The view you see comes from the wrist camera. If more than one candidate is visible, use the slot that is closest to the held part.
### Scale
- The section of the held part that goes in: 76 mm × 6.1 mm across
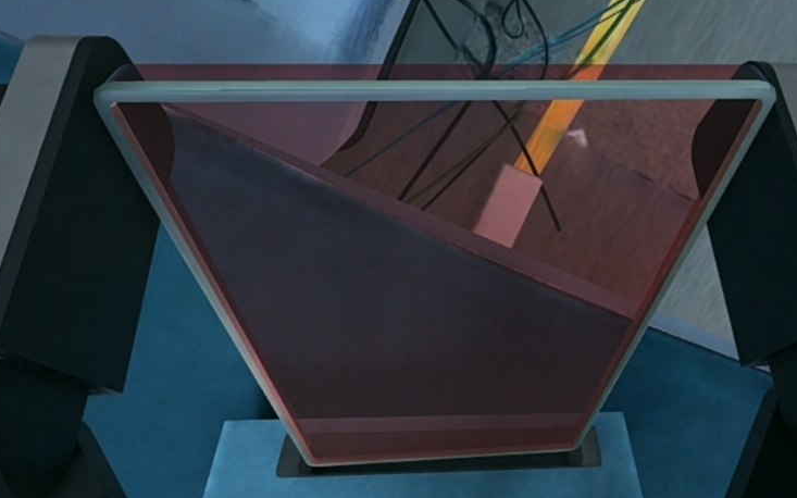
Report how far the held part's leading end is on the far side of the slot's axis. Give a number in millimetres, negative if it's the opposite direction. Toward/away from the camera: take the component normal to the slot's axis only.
-0.7

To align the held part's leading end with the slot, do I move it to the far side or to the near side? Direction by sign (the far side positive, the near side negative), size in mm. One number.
0.7

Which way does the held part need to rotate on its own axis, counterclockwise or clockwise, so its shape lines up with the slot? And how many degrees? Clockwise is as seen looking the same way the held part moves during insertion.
1° clockwise

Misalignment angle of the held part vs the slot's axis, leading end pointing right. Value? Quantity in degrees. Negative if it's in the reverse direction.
1

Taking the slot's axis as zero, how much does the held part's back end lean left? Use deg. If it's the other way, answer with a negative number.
1

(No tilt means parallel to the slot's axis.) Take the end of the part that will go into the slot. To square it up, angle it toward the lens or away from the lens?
Toward the lens

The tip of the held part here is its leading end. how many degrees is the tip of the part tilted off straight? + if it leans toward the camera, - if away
-3°

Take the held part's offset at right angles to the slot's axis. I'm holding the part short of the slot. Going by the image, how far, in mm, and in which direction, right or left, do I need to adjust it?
0.7 mm, left
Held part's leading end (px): (447, 449)
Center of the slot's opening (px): (444, 450)
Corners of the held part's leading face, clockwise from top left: (314, 446), (572, 431), (575, 452), (311, 469)
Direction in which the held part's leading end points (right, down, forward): [-0.09, 0.66, 0.75]
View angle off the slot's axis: 23°
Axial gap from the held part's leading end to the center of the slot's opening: 2.5 mm
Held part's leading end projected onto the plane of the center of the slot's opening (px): (447, 453)
